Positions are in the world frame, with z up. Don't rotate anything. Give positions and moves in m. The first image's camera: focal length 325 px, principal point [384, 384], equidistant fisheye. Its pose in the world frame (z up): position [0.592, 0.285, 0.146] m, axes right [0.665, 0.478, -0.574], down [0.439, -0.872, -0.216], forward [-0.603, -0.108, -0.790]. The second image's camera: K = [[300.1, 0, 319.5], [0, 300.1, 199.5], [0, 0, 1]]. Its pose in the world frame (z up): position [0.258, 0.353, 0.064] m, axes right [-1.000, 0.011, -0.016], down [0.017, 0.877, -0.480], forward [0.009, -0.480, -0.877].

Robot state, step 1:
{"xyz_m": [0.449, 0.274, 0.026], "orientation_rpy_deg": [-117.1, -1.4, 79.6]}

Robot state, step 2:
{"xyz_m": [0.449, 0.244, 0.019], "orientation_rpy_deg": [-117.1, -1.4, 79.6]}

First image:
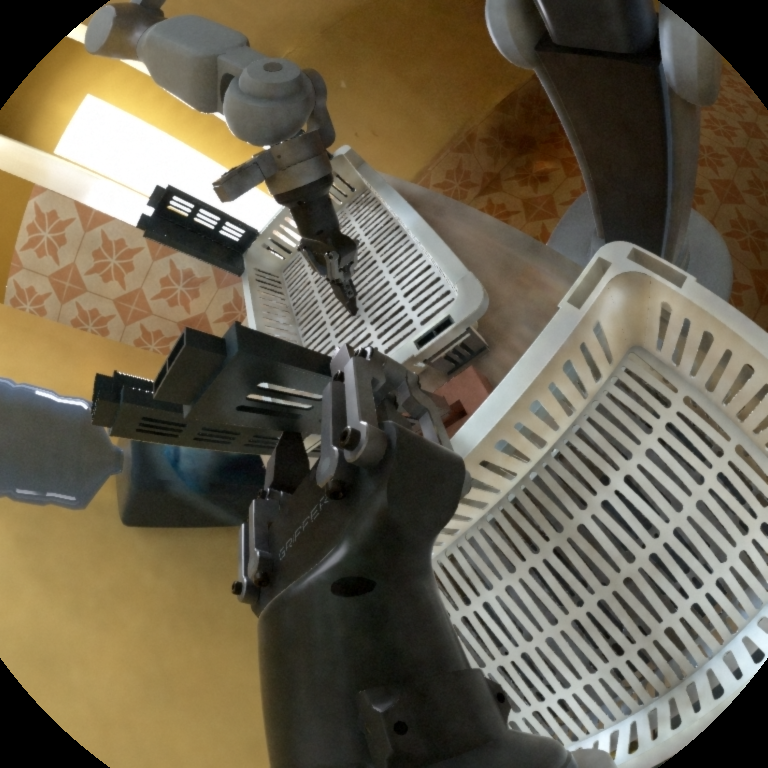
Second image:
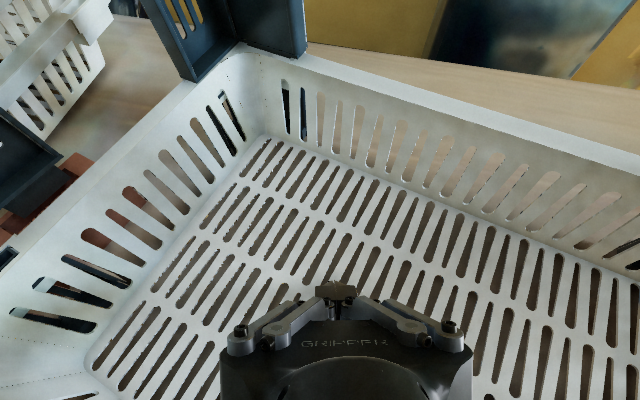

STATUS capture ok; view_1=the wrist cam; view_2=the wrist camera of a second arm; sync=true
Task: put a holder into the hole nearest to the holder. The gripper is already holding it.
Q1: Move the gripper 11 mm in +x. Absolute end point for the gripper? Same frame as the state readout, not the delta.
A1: [0.460, 0.244, 0.019]

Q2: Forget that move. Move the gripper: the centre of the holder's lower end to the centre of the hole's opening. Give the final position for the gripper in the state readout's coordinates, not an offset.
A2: [0.455, 0.246, 0.015]
